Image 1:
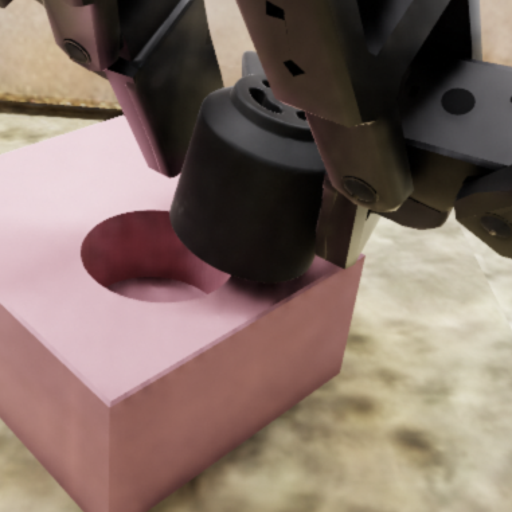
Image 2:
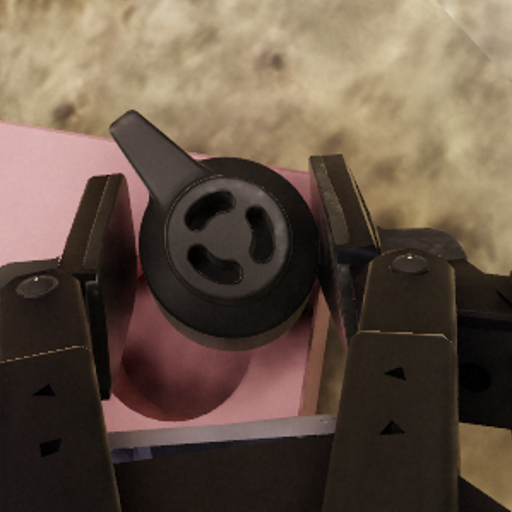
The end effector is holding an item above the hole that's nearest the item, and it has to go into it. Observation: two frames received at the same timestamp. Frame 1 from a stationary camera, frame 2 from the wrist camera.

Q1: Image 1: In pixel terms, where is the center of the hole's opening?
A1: [158, 252]
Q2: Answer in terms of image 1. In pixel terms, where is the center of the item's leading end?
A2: [241, 232]
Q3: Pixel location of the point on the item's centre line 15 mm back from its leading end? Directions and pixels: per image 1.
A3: [263, 172]
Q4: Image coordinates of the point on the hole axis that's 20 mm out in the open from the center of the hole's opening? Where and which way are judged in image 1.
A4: [162, 167]
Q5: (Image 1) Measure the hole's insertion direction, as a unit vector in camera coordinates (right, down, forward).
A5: [-0.06, 0.85, 0.52]
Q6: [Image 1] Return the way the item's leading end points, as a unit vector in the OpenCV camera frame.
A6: [-0.25, 0.81, 0.53]
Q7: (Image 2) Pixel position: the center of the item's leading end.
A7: [230, 266]
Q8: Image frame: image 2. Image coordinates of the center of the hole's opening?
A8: [171, 331]
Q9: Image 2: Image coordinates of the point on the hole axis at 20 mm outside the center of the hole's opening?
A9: [145, 329]
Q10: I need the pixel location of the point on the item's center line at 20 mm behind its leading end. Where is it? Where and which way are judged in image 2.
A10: [230, 246]
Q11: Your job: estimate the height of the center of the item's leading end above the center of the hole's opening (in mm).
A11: 4.7
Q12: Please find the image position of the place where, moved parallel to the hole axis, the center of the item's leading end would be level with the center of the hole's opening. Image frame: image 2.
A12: [234, 268]
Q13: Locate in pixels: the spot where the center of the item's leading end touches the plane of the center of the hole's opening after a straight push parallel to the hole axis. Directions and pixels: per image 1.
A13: [239, 251]
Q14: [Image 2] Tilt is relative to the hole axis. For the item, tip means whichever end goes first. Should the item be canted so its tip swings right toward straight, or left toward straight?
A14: Right
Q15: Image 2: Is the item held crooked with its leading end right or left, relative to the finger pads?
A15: Left
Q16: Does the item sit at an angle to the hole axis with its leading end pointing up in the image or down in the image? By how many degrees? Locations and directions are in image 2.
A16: 5.3° down
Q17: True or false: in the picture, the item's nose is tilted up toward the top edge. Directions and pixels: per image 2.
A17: False
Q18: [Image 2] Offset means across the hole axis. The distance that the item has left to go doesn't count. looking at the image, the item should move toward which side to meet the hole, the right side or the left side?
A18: the left side
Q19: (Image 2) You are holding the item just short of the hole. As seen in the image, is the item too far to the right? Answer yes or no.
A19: Yes
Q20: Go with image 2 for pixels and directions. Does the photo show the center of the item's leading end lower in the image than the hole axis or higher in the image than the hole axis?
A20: Higher
